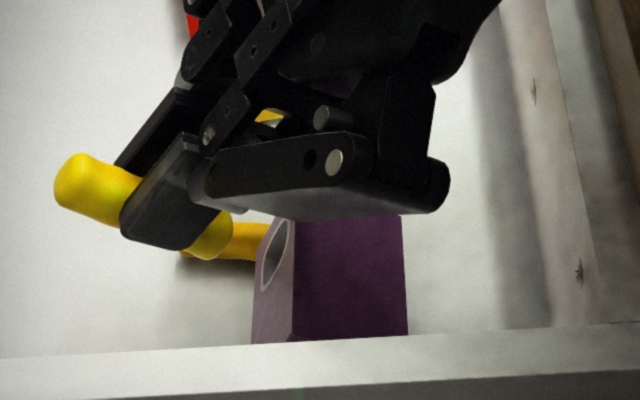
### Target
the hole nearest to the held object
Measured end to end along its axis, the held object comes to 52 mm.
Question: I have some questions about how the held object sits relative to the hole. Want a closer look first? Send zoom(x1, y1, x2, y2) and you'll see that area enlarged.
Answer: zoom(70, 50, 420, 400)
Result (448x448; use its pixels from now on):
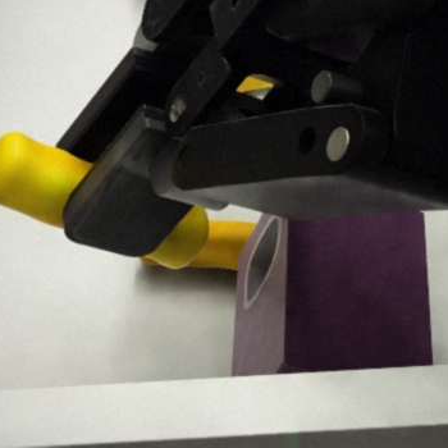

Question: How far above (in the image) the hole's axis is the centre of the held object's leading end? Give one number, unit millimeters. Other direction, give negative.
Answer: -0.6

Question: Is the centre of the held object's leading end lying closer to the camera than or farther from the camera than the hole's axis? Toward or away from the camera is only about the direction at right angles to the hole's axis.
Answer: farther

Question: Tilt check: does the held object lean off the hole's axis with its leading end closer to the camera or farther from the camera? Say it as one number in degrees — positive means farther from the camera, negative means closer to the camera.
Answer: 19.7

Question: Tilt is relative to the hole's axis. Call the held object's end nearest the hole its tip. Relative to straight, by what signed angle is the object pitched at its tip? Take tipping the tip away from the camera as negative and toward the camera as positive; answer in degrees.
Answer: -19.7°

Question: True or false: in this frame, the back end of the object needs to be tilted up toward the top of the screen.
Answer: False

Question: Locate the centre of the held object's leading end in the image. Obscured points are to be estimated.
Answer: (195, 239)

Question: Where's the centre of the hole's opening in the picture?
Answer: (262, 259)

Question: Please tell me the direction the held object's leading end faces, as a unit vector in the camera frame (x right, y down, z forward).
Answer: [0.76, 0.32, 0.57]

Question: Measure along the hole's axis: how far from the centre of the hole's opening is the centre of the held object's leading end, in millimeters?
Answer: 14.7 mm
